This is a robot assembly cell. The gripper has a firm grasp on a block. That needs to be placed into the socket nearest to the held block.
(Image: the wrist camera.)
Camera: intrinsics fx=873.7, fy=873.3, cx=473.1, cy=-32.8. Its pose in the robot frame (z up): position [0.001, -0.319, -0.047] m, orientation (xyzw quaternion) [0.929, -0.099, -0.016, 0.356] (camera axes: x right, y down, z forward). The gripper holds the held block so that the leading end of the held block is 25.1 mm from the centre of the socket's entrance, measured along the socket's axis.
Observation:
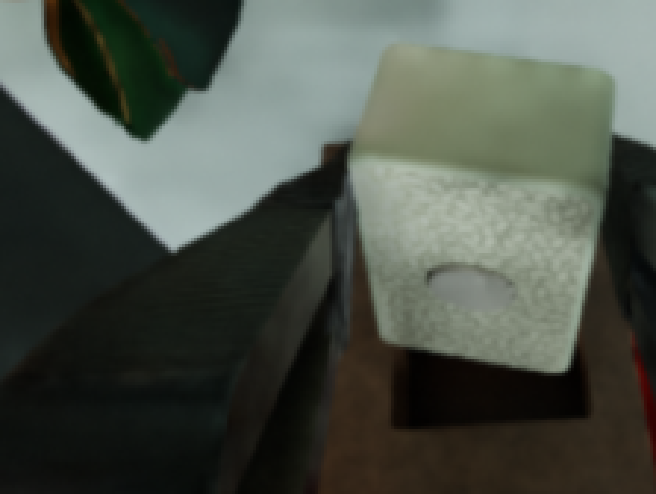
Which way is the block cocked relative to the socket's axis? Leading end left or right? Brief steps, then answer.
Leading end at [481, 305]
50 mm back along its center line: [477, 183]
If it were straight, that would be at [459, 166]
The difference has a component of 15.1 px right
At about 5.81 px/mm, that's 15.1 / 5.81 = 2.6 mm
Its rear end leans asin(2.6 / 50) = 3° that way, so its leading end points left
Final answer: left
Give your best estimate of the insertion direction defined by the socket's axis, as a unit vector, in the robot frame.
[-0.11, -0.99, 0.00]
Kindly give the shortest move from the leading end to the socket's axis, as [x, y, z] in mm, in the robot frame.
[-0.2, 0.0, 0.3]
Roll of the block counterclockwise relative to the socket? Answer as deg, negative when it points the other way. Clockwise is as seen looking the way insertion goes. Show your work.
Across its leading end, its midline runs from [396, 290] to [568, 321]
Matched to the socket, that would run from [394, 309] to [568, 301]
So it's rolled about 13° clockwise
Final answer: -13
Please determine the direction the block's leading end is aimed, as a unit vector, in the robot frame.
[-0.17, -0.98, -0.07]
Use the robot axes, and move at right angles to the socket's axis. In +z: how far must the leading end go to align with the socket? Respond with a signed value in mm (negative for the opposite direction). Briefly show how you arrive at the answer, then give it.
Move right ≈ -0.2 mm, along [0.99, -0.11, -0.10]
Move away from the camera ≈ -0.3 mm, along [-0.10, 0.01, -1.00]
z: -0.2 × -0.1 + -0.3 × -1.0 = 0.3 mm
Final answer: 0.3
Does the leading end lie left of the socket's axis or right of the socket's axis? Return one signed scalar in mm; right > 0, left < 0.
0.2
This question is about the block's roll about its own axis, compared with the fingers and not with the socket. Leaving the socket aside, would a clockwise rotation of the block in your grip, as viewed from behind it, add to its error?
Yes
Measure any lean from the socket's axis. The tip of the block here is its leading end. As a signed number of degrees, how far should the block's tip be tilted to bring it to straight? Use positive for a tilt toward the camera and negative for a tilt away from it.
+4°
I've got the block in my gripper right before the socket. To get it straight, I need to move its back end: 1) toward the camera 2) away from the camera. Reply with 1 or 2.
2
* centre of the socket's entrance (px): [488, 360]
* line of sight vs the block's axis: 23°
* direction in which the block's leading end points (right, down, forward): [0.02, 0.70, 0.72]
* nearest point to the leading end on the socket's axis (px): [480, 307]
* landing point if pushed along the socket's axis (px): [489, 358]
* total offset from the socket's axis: 0.4 mm
